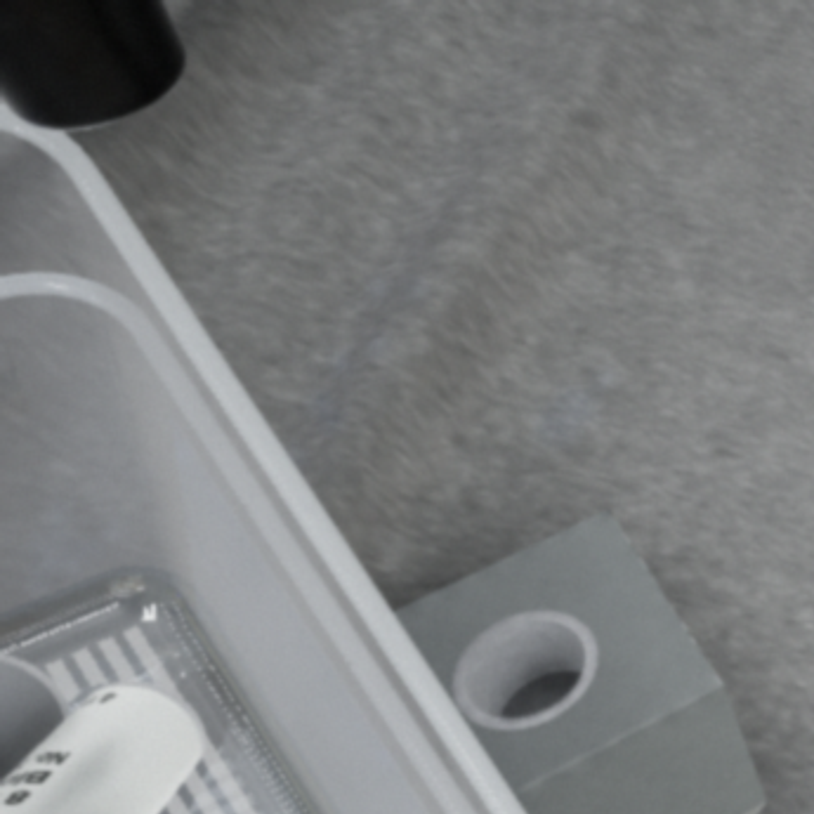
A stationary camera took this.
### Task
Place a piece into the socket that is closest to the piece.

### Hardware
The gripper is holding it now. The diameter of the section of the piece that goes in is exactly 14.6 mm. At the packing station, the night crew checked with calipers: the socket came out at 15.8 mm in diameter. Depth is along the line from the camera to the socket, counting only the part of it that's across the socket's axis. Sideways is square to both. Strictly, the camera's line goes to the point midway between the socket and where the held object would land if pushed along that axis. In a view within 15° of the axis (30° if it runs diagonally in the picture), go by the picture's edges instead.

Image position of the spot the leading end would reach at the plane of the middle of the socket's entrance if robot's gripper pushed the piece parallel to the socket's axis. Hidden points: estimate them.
(498,694)

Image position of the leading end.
(107,90)

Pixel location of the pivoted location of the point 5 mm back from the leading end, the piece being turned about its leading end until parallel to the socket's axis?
(63,22)

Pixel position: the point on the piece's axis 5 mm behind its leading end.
(63,22)

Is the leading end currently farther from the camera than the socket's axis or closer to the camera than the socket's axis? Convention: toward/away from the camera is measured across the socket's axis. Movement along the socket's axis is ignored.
Closer

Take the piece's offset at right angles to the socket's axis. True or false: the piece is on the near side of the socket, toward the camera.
True

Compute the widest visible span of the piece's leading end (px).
187

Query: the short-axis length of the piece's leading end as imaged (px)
76

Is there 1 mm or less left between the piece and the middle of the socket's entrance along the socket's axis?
No

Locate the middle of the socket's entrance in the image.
(525,668)
